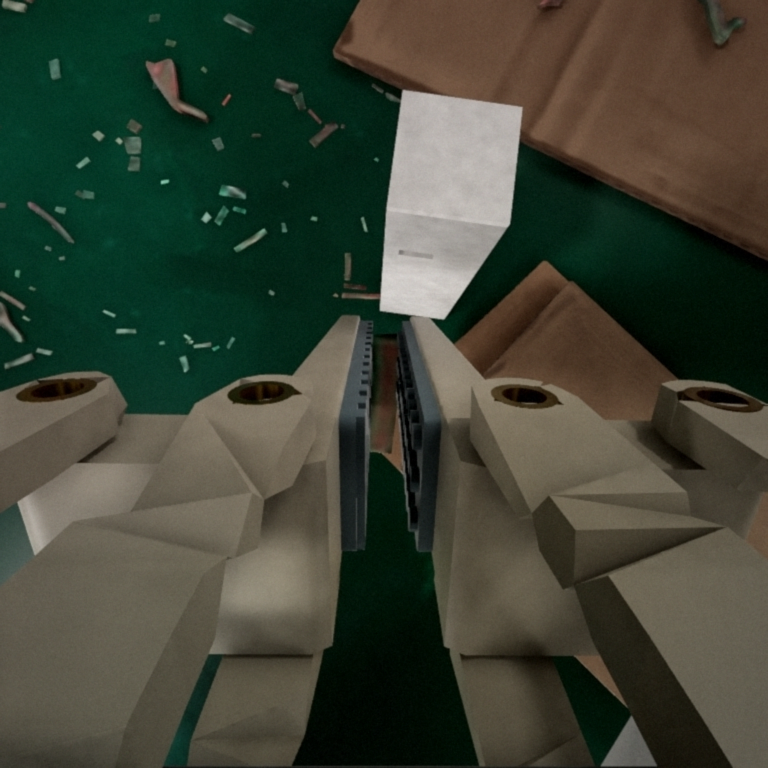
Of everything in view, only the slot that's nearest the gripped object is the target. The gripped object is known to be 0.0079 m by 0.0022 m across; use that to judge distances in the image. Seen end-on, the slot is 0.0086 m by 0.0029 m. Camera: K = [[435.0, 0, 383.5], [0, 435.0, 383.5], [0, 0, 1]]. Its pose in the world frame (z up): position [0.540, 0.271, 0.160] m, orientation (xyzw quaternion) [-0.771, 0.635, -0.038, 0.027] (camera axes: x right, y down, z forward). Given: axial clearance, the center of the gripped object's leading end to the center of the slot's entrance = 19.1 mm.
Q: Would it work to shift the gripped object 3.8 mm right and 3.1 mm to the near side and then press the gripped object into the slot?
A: No. Turn the gripped object 3° clockwise, as seen from its back end. Then make that move, and guide it straight in.
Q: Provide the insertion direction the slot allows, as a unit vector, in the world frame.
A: [1.00, 0.06, 0.00]
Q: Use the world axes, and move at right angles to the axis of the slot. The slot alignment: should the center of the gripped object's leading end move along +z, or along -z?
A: +z
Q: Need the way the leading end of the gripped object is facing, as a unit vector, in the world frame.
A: [1.00, 0.08, 0.00]
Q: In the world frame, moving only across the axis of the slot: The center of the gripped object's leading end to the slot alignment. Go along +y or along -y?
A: -y
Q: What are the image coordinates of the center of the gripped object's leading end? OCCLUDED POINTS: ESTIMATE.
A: [390, 331]
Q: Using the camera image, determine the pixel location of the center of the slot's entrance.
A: [416, 254]
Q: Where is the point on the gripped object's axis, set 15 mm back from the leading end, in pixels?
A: [383, 392]
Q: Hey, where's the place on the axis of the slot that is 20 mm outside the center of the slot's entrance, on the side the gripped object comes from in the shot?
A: [405, 334]
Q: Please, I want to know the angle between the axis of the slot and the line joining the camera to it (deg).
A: 68
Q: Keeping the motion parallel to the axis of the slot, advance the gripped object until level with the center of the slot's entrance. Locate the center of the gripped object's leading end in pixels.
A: [400, 257]
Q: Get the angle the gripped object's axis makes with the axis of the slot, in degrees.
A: 1
